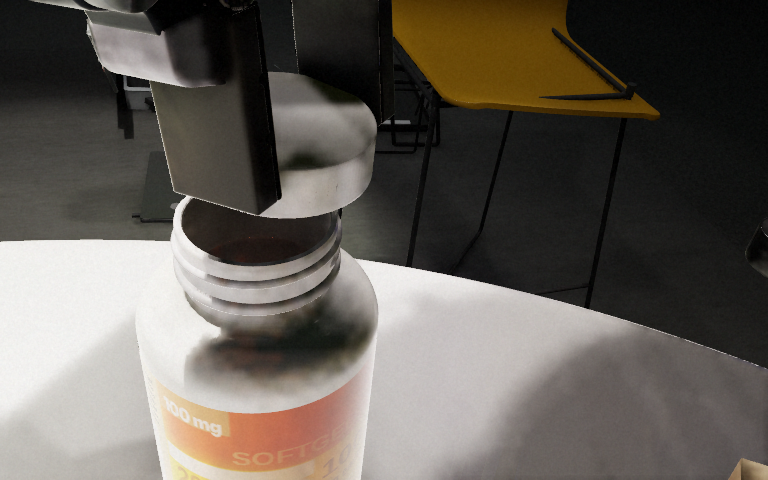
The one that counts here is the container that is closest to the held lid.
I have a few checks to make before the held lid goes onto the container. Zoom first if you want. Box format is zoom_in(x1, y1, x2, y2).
zoom_in(160, 30, 580, 450)
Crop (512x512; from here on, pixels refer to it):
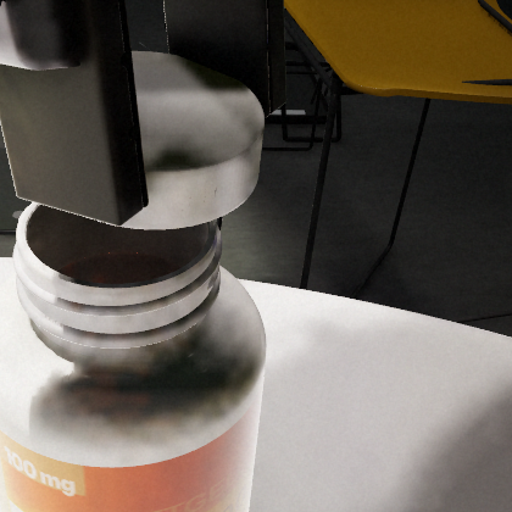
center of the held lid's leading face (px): [146, 160]
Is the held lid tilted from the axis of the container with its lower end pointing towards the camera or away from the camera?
away
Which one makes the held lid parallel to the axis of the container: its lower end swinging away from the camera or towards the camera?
towards
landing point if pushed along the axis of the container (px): [146, 204]
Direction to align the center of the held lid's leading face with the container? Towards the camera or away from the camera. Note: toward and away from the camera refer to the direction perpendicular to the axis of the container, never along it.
towards
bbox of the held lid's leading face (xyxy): [29, 102, 258, 230]
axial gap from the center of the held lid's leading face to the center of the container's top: 9.3 mm
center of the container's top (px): [117, 226]
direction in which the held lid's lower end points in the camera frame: [-0.14, 0.77, 0.63]
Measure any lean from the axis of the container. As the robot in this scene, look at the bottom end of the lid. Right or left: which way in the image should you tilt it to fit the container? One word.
right
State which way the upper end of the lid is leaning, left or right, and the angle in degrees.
Right, 3.1 degrees
